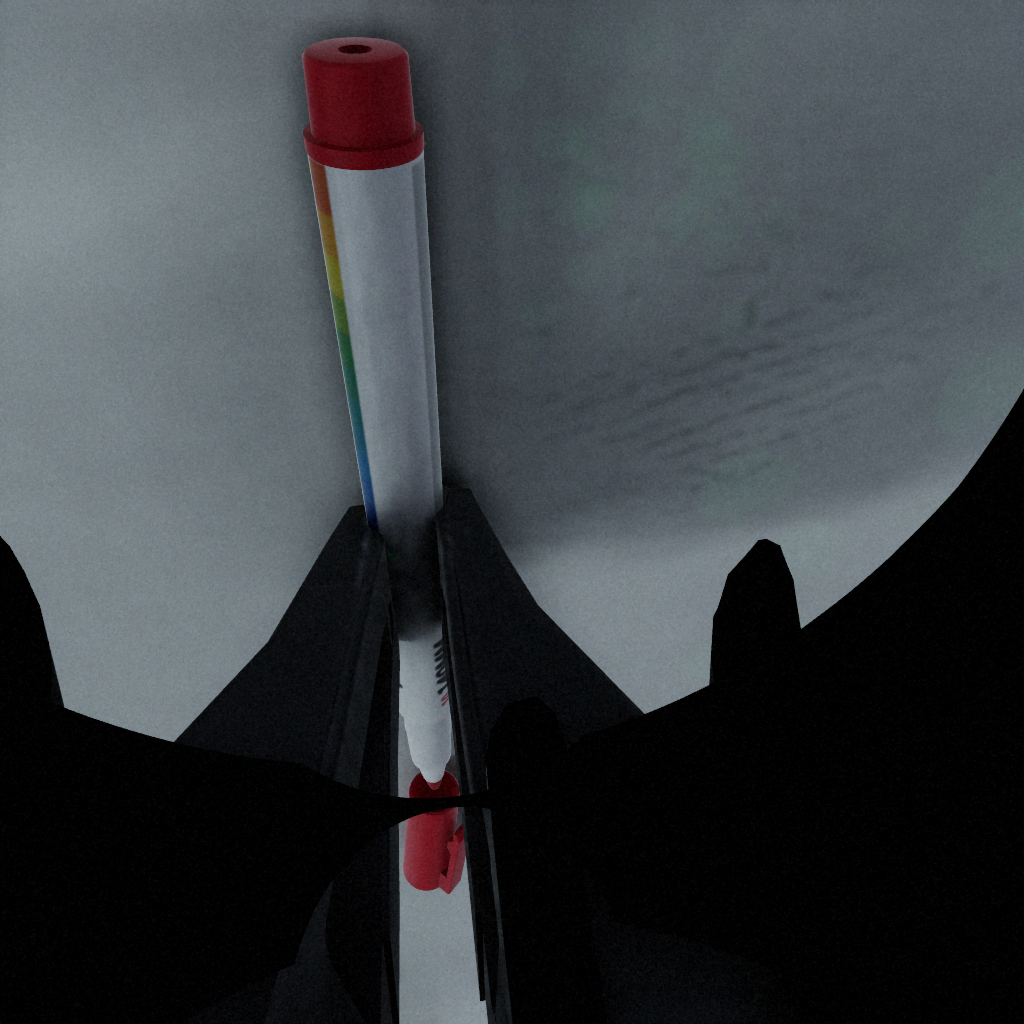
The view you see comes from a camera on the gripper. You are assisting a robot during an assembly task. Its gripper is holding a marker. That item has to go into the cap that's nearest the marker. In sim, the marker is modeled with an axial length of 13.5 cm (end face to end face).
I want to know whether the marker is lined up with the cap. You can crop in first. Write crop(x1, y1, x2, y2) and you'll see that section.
crop(350, 710, 500, 860)
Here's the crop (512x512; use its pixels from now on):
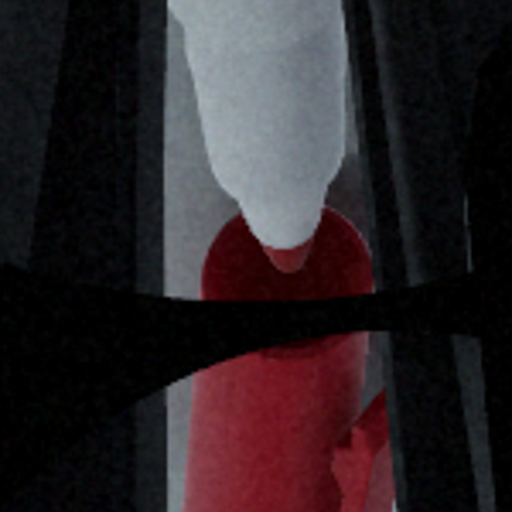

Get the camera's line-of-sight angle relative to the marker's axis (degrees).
25°

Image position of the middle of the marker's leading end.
(289, 262)

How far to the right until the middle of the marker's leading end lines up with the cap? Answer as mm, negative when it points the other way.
0.0

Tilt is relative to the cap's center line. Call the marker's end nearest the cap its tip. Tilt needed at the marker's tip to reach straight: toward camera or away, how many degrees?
Toward, 2°

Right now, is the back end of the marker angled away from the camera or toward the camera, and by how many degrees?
Toward the camera, 2 degrees

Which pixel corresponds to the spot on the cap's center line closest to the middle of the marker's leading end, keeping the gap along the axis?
(289, 256)

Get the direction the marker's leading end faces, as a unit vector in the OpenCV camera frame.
[-0.03, 0.71, 0.71]

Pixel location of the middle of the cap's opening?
(288, 276)

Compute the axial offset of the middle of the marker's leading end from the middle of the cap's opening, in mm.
2.6 mm

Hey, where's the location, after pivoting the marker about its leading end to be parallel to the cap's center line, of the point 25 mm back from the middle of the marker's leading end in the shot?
(308, 47)

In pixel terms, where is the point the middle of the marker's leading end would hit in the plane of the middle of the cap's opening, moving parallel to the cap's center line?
(288, 282)

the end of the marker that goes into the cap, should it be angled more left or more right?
left

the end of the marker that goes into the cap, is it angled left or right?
right
